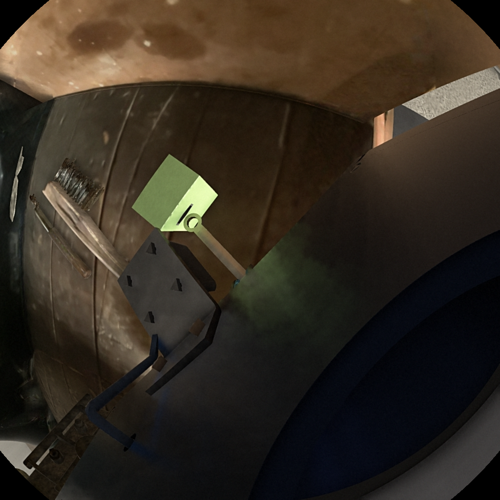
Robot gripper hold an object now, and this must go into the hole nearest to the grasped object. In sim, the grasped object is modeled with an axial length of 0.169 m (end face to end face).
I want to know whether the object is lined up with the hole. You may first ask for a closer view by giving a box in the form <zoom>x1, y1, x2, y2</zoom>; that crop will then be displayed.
<zoom>140, 200, 250, 310</zoom>
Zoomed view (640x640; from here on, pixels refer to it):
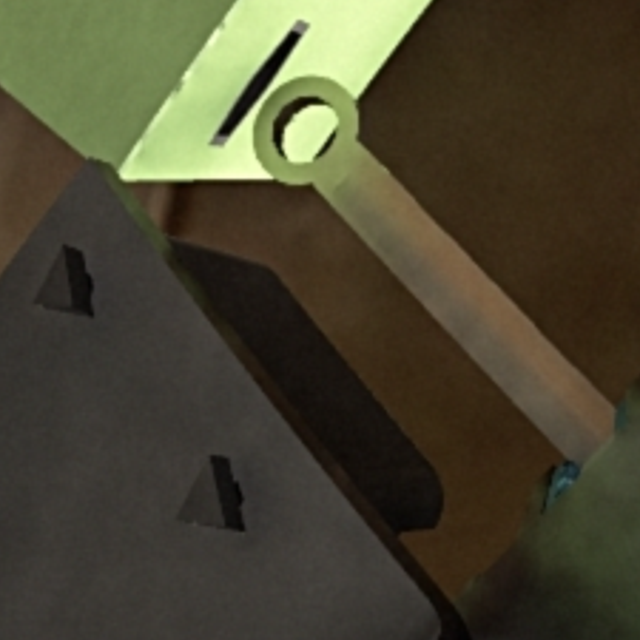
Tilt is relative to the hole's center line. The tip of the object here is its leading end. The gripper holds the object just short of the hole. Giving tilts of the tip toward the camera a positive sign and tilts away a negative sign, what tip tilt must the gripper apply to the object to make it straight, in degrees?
+15°
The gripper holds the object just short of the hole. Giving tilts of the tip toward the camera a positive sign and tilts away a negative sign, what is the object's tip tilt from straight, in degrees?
-15°
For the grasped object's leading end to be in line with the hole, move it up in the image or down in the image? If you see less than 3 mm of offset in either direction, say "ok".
ok
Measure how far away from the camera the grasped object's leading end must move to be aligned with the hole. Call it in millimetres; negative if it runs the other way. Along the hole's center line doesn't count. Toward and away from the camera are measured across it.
0
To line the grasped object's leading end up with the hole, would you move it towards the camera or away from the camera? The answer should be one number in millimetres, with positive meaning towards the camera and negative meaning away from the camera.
0
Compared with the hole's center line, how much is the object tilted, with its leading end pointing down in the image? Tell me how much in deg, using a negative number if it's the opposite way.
-8
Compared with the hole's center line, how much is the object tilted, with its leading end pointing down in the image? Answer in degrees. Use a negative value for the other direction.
-8
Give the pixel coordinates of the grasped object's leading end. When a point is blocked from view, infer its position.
(276,97)
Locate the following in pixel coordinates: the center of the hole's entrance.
(259,84)
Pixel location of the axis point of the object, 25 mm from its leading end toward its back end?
(379,209)
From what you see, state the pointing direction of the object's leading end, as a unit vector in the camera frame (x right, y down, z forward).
[-0.69, -0.69, 0.21]
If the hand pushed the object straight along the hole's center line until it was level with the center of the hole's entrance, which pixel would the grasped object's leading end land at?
(258,83)
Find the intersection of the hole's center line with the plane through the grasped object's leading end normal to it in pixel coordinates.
(276,98)
